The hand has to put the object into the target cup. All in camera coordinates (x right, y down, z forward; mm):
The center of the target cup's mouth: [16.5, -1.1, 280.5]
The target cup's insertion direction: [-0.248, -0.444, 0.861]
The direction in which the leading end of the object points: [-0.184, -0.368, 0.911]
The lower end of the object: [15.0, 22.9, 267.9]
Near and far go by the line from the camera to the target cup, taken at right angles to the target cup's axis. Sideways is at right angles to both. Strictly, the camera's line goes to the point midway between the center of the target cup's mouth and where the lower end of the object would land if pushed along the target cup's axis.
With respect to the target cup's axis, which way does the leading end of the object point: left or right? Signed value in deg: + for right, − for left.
0.8
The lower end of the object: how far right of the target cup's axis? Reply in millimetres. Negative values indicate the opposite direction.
-13.7
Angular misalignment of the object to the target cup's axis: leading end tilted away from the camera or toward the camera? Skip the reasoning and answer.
away
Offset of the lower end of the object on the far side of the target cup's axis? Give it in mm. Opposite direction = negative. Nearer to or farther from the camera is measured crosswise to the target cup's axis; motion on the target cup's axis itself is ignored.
10.1
